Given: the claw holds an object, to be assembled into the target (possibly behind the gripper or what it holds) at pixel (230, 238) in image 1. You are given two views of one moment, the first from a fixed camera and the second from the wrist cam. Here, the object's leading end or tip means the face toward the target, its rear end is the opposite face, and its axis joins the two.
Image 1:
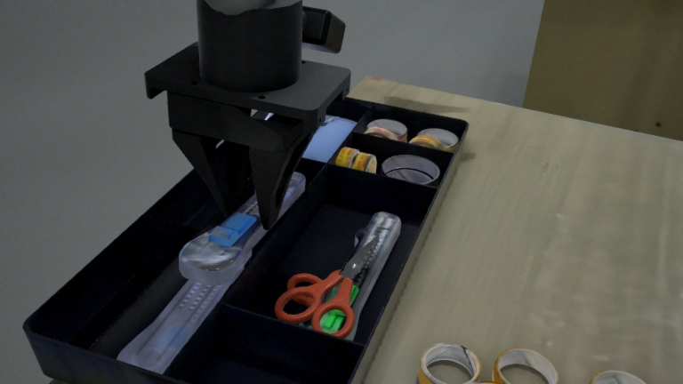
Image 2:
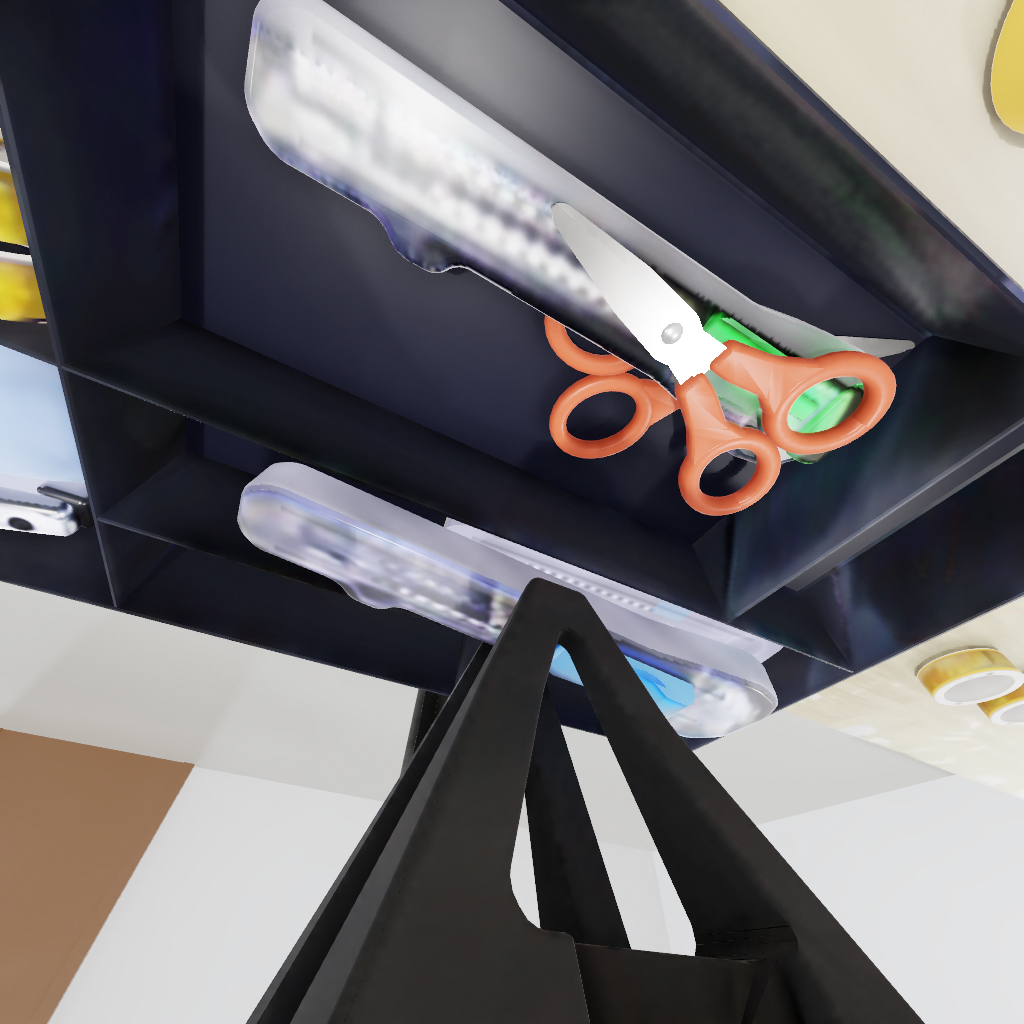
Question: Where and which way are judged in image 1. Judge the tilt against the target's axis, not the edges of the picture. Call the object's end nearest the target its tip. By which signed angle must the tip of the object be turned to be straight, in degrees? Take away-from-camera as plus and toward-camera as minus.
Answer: +5°
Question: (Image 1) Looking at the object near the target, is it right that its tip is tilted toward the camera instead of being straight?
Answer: Yes
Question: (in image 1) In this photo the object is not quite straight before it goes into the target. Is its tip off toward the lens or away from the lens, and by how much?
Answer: Toward the lens, 5°
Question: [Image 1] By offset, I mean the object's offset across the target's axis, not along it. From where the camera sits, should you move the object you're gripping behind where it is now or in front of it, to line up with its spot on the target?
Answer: In front
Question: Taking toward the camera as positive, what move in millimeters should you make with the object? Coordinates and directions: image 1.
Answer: 2.6 mm
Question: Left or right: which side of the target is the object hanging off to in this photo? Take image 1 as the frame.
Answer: right
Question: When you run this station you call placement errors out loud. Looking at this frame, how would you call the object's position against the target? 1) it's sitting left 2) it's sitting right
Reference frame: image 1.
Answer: 2
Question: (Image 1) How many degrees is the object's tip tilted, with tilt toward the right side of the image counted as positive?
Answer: -3°
